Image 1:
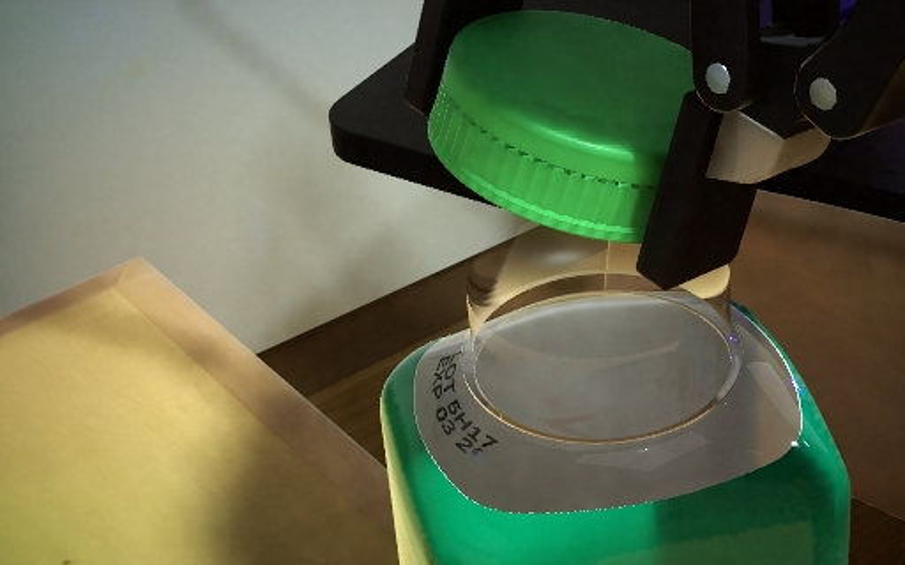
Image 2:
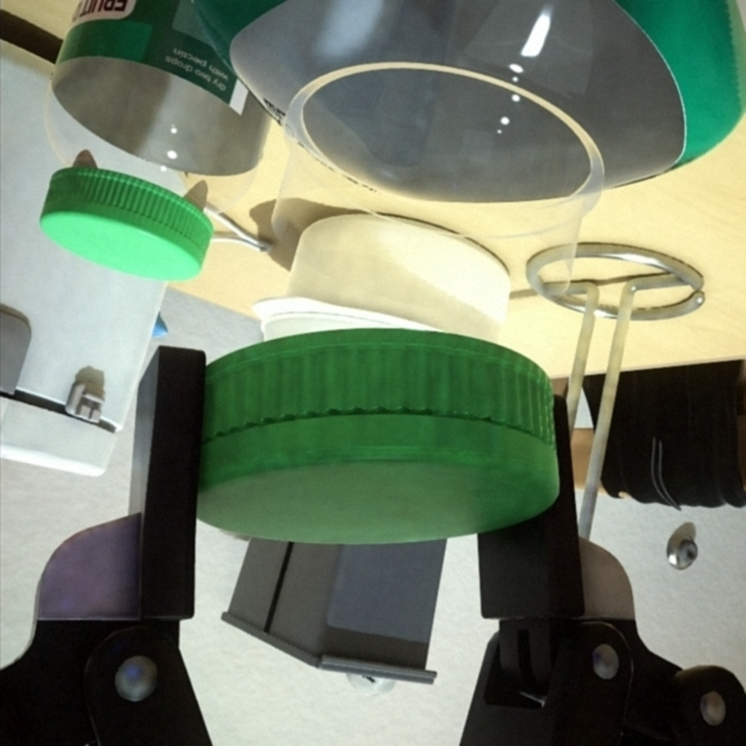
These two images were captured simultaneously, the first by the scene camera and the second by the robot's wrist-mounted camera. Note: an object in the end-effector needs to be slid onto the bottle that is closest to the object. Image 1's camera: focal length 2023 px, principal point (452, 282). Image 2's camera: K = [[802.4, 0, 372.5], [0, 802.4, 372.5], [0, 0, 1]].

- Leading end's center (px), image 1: (580, 160)
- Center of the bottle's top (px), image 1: (601, 346)
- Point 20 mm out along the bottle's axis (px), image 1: (597, 264)
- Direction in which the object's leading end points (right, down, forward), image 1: [-0.22, 0.83, 0.51]
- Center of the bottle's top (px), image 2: (438, 172)
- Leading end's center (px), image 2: (368, 405)
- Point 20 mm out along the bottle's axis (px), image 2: (413, 278)
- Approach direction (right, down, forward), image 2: [0.23, -0.95, 0.21]
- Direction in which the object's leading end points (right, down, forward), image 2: [-0.02, -0.92, 0.38]
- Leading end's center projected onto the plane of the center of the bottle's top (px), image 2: (424, 169)
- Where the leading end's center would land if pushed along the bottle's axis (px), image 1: (590, 343)
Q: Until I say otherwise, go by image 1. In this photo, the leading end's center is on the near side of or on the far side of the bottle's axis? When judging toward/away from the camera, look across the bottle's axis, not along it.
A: Far side
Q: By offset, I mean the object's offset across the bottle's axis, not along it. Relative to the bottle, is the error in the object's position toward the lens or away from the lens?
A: Away from the lens
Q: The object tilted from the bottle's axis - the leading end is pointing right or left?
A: Left
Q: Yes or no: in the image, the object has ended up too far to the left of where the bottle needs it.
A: Yes
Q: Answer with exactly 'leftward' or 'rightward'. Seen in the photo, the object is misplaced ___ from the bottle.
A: leftward
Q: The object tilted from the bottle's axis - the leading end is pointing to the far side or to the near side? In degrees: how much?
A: 4.2° to the near side
